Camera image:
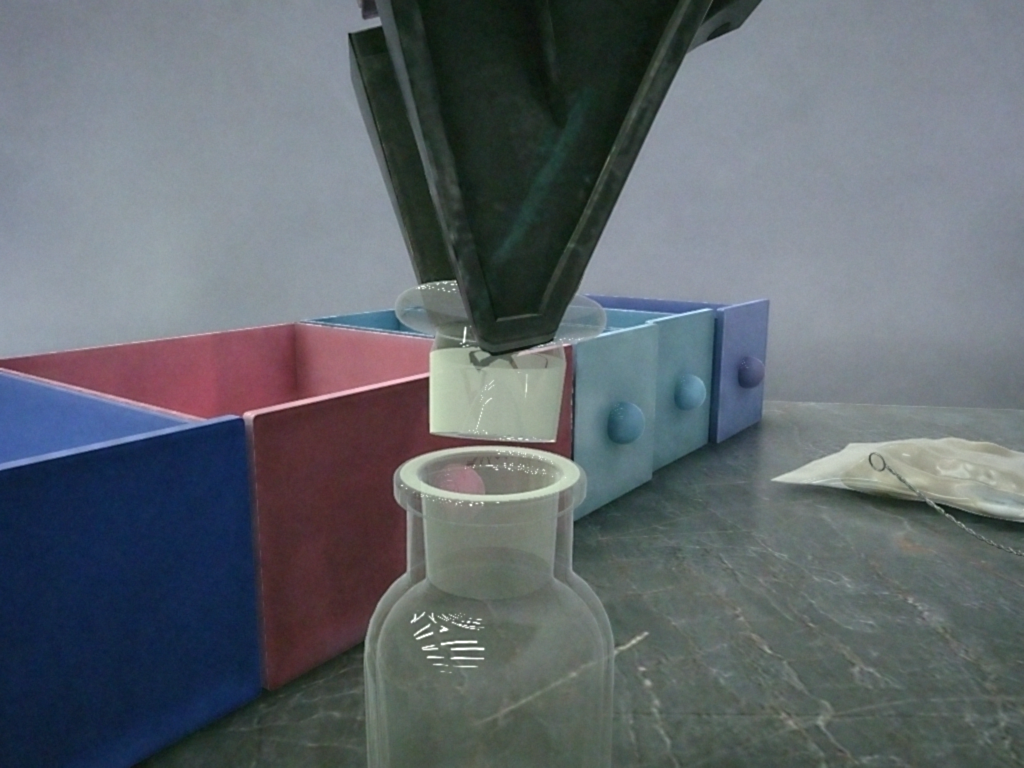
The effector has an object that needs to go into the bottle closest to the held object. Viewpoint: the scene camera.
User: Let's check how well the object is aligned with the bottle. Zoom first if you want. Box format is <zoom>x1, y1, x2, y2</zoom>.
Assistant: <zoom>350, 310, 640, 600</zoom>
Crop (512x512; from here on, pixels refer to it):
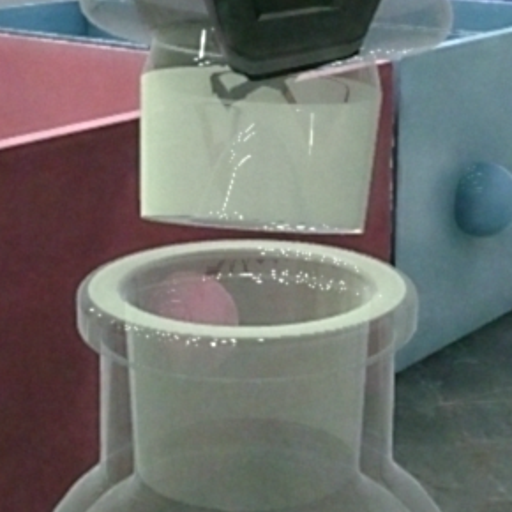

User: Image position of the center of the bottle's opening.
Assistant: [248, 284]

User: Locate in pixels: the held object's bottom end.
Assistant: [252, 224]

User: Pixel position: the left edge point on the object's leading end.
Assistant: [140, 217]

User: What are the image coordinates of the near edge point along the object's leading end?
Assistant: [254, 219]

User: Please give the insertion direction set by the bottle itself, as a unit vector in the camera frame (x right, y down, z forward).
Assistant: [-0.01, 0.98, 0.20]

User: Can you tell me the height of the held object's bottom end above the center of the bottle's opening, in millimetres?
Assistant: 5.6 mm

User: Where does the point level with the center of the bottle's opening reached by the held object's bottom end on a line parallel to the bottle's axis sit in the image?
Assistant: [252, 278]

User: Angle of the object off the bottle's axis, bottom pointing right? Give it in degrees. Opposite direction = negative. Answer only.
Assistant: -4

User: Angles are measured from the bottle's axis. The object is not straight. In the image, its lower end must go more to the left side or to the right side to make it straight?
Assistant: right

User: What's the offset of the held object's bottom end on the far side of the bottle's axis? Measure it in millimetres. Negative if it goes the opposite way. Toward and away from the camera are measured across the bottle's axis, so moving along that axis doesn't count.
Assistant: 2.0

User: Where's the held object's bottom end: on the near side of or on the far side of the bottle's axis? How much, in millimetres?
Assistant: Far side, 2.0 mm

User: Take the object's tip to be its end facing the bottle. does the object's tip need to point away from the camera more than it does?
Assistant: yes

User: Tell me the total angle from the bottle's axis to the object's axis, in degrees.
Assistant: 18°
